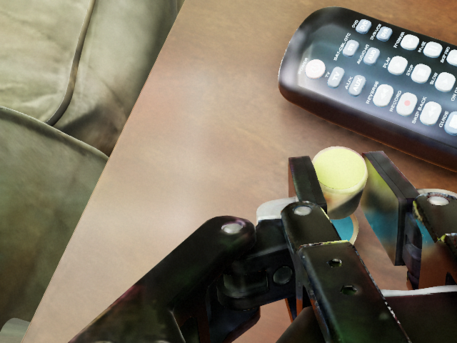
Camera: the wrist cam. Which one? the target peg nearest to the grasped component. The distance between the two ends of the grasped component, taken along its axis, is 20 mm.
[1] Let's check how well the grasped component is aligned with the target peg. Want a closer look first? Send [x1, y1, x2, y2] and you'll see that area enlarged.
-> [280, 150, 420, 290]
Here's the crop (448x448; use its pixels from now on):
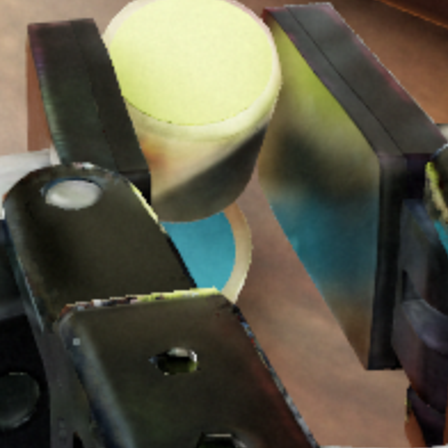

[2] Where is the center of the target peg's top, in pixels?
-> (172,239)

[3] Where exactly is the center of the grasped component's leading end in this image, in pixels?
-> (169,152)

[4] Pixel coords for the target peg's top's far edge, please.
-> (189,167)

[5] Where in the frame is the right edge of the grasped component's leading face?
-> (252,172)

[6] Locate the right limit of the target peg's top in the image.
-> (252,258)

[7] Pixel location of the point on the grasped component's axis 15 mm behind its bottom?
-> (186,80)

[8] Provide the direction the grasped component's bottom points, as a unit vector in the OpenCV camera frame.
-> [0.06, 0.54, 0.84]

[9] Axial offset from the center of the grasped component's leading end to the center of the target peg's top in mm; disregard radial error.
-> 9.8 mm

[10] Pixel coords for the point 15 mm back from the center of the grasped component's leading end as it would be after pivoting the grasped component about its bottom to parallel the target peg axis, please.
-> (180,99)

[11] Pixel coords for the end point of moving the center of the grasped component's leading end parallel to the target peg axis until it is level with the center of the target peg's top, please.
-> (162,182)

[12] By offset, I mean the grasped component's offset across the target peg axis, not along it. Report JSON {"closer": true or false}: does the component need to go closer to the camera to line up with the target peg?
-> {"closer": true}

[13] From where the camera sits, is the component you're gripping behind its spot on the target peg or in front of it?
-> Behind

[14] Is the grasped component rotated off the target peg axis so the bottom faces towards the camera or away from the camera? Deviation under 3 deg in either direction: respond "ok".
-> towards

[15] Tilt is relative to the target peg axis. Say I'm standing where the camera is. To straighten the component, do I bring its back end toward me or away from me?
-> Toward

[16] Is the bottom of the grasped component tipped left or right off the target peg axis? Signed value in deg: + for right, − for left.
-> 0

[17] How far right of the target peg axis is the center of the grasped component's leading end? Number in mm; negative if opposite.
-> -2.5

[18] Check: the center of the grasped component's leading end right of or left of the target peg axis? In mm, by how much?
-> left, 2.5 mm
